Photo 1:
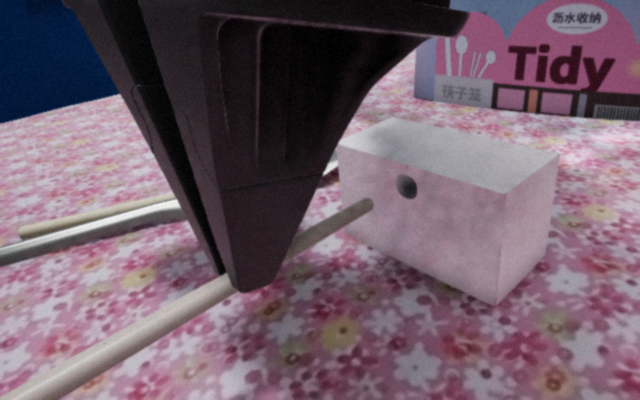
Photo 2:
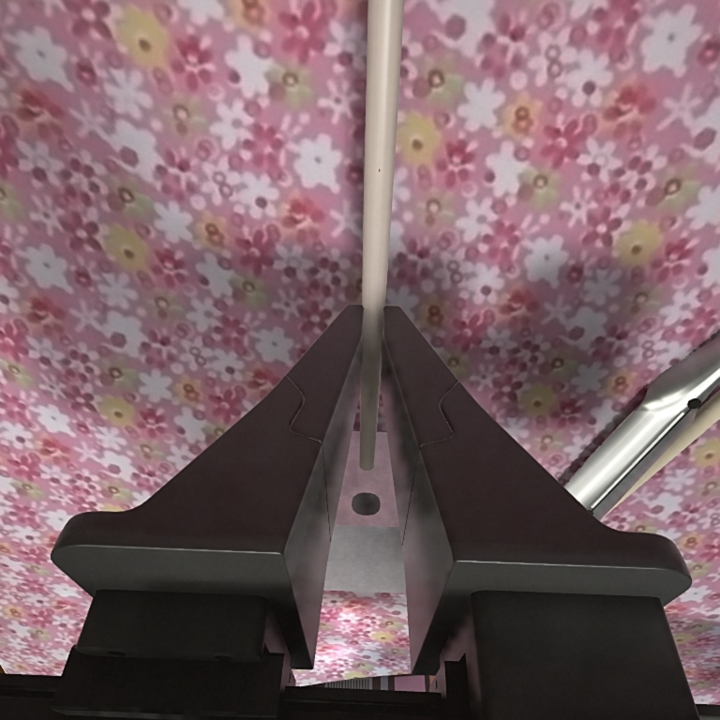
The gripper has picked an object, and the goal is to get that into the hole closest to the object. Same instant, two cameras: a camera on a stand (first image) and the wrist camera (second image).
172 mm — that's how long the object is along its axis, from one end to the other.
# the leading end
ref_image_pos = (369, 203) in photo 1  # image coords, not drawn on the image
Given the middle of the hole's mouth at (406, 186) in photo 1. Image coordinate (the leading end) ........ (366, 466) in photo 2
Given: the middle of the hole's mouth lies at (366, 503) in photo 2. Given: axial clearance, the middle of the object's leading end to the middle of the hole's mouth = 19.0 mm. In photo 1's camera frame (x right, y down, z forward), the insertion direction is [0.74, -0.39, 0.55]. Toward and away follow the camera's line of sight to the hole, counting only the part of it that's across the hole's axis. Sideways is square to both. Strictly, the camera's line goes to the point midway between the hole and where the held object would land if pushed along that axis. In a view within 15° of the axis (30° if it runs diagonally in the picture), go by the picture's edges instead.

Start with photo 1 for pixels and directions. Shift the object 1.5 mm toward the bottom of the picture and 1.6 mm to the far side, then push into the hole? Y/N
Yes. It's already straight, so go ahead.
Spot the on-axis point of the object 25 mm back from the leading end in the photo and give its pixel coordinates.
(311, 236)
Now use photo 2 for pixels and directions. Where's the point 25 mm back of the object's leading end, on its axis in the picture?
(369, 399)
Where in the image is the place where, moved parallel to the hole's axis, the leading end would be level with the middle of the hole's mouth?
(365, 509)
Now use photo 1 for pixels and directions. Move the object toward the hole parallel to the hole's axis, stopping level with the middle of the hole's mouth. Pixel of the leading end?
(406, 181)
